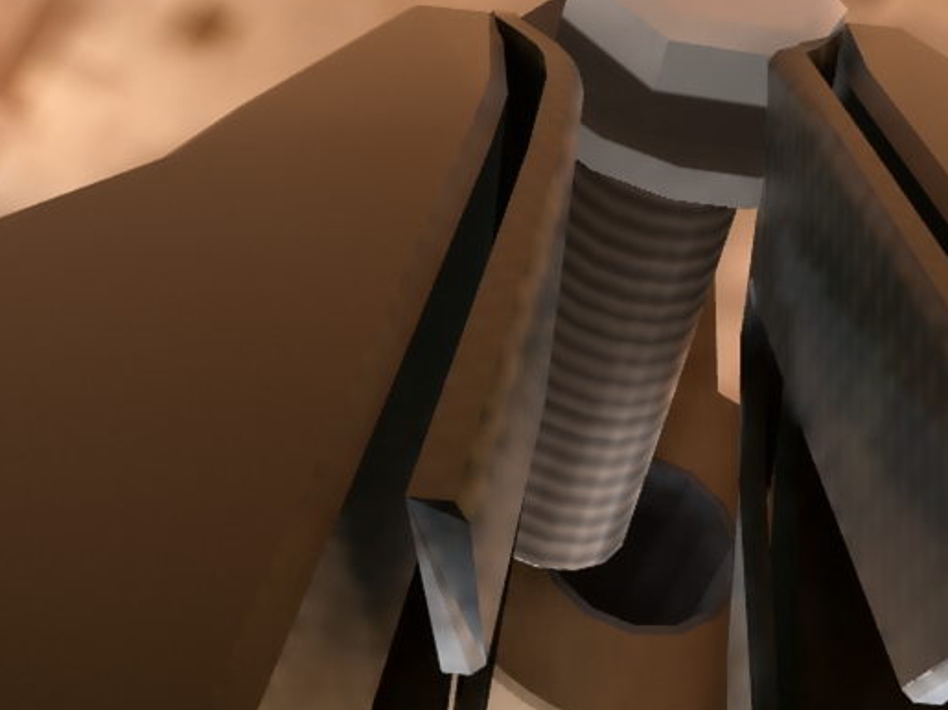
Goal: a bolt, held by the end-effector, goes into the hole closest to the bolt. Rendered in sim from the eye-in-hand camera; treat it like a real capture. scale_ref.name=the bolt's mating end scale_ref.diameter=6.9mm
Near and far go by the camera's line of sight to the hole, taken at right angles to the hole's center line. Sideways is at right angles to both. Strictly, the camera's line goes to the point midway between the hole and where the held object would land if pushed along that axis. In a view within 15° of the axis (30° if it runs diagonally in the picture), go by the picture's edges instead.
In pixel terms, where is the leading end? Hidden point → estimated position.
[540, 525]

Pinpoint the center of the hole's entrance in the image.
[640, 541]

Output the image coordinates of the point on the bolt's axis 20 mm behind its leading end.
[671, 120]

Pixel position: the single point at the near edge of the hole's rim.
[604, 615]

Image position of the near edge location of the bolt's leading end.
[514, 570]

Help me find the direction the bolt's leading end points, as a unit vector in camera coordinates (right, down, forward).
[-0.24, 0.81, 0.53]

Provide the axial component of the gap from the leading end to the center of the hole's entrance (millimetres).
2.9 mm

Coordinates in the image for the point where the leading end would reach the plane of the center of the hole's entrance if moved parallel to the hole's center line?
[524, 561]

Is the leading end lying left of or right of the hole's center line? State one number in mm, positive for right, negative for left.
-4.1

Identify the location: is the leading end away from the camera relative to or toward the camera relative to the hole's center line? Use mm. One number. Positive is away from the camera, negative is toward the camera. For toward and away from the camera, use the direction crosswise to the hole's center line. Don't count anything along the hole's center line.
-3.6

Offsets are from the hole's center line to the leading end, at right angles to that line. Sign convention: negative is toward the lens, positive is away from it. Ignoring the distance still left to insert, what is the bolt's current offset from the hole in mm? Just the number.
-3.6

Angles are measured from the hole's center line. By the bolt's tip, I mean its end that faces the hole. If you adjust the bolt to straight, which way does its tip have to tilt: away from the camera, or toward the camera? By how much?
Away from the camera, 18 degrees

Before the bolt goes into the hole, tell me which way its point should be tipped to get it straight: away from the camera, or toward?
Away
